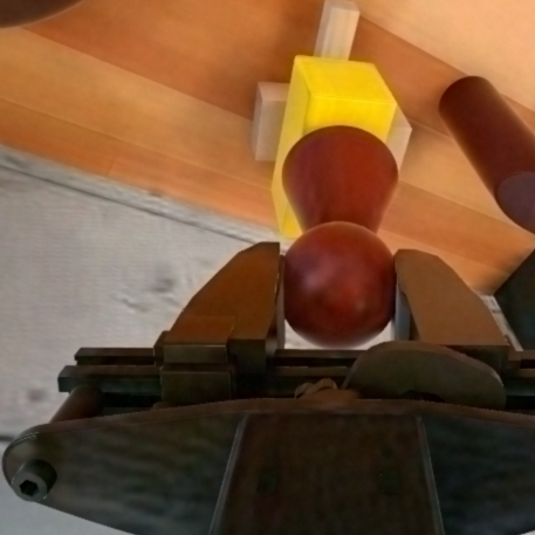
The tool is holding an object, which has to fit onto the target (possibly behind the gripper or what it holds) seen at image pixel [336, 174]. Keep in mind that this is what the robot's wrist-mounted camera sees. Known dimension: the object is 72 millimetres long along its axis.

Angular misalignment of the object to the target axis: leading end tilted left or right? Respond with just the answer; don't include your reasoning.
right
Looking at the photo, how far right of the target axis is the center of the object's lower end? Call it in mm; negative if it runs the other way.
0.9
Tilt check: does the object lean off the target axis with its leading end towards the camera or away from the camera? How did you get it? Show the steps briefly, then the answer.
Leading end at [340, 177]
50 mm back along its center line: [339, 271]
If it were straight, that would be at [379, 285]
The difference has a component of 23.2 px towards the camera
At about 2.54 px/mm, that's 23.2 / 2.54 = 9.1 mm
Its back end leans asin(9.1 / 50) = 10° that way, so its leading end points away from the camera
So: away
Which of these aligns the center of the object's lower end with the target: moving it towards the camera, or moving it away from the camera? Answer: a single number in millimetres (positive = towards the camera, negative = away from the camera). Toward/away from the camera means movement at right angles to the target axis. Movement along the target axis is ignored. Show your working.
Leading end at [340, 177], target at [336, 174]
Gap along the axis ≈ 5.5 mm
Pushed straight on, it lands at [336, 167]
Its miss has a component of 6.3 px towards the camera
Scale that way ≈ 2.31 px/mm
Offset = 6.3 / 2.31 = 2.7 mm
So: -2.7
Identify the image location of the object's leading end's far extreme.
[354, 224]
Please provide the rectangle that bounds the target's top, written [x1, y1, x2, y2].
[280, 93, 399, 240]
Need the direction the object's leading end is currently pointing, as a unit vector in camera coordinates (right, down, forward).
[-0.02, -0.51, 0.86]
